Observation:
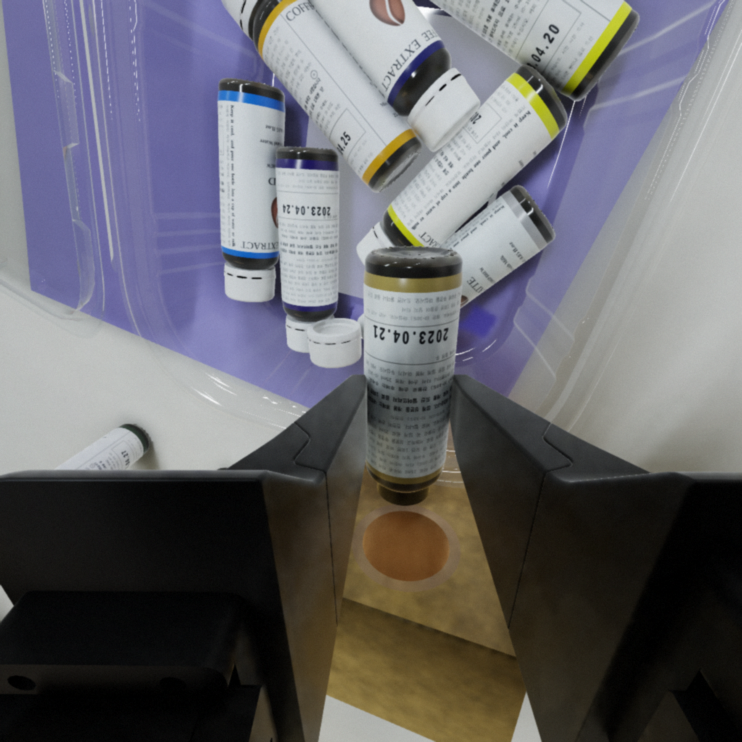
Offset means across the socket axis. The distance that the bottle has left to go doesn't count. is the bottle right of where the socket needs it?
no

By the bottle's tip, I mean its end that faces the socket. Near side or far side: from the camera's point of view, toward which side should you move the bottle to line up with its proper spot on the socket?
Near side
